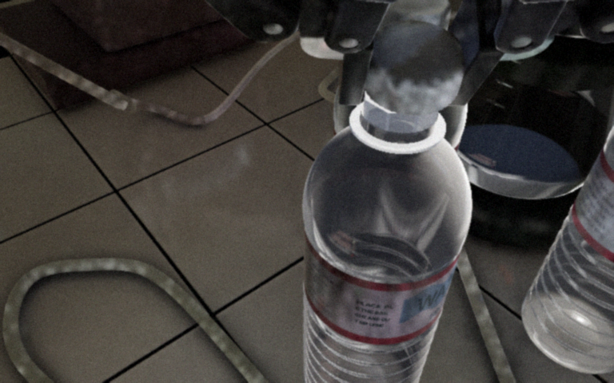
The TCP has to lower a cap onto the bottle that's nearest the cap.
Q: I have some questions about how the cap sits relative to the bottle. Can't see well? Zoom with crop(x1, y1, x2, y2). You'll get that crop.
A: crop(330, 10, 490, 170)
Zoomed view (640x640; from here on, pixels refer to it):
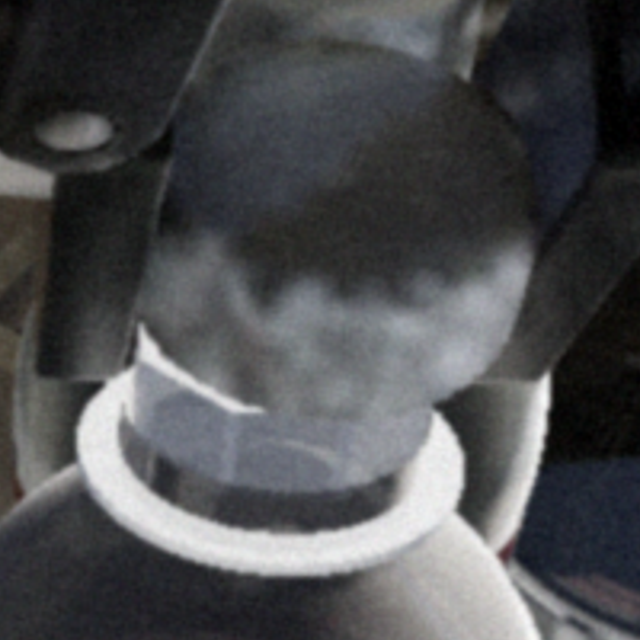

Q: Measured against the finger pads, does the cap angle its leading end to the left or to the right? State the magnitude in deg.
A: 0°

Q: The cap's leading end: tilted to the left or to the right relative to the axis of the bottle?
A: left

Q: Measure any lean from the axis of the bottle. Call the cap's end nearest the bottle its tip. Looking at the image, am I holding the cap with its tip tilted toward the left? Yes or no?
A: Yes

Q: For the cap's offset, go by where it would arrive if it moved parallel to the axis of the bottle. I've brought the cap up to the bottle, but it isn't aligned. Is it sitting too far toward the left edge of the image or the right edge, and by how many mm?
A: The right edge, 1.7 mm

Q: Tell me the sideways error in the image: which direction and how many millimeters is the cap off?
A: Right, 1.7 mm

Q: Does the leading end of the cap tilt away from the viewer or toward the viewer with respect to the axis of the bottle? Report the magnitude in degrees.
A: away, 14°

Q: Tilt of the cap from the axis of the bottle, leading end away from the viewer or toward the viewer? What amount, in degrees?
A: away, 14°

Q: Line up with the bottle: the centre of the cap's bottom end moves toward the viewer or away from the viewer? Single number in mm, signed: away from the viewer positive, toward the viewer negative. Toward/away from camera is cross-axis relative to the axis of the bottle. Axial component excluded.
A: 1.9

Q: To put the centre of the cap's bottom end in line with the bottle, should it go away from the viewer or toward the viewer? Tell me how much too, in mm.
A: away, 1.9 mm
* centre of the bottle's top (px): [285, 333]
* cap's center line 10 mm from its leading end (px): [341, 176]
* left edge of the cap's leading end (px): [122, 248]
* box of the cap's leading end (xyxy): [121, 145, 515, 426]
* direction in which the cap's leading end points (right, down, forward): [0.00, 0.54, 0.84]
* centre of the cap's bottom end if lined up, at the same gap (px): [296, 263]
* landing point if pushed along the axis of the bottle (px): [305, 349]
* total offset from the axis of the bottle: 2.6 mm
